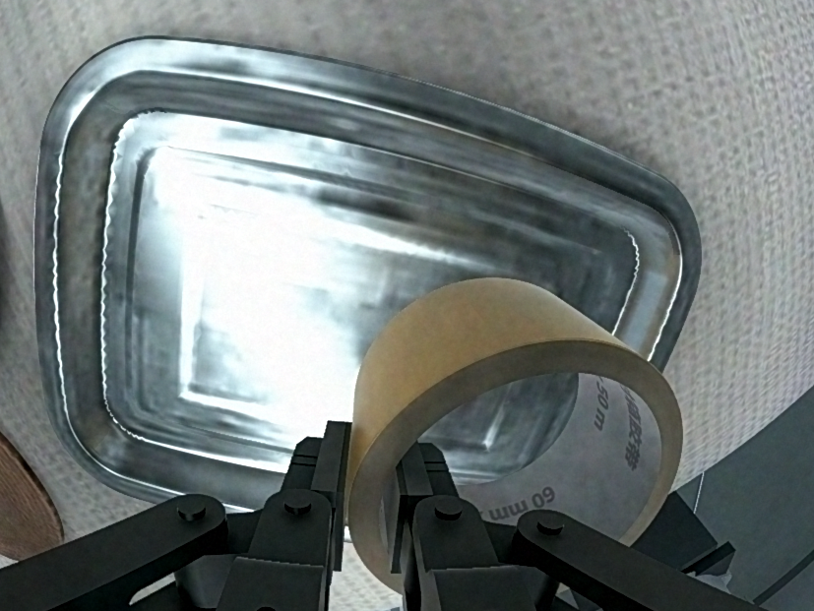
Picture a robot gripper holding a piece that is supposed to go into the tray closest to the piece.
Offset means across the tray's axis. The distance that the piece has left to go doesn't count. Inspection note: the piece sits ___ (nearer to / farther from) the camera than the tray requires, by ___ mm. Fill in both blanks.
Farther from, 26.1 mm
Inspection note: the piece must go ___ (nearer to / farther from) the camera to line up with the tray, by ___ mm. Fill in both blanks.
Nearer to, 26.1 mm
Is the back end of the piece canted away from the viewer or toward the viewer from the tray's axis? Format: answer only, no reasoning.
Toward
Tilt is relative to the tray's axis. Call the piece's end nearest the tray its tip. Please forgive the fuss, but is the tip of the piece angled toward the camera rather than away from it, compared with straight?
No
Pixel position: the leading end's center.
(482, 402)
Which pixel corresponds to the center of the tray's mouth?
(361, 364)
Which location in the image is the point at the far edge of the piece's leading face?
(503, 491)
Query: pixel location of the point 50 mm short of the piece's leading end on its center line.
(524, 492)
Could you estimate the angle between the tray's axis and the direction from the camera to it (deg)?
27.6°
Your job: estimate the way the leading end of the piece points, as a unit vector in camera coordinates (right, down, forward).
[-0.03, -0.29, 0.96]
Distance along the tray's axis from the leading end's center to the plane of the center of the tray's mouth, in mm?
6.9 mm
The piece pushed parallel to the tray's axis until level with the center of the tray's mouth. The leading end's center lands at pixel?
(477, 392)
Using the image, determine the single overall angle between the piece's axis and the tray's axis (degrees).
4.5°
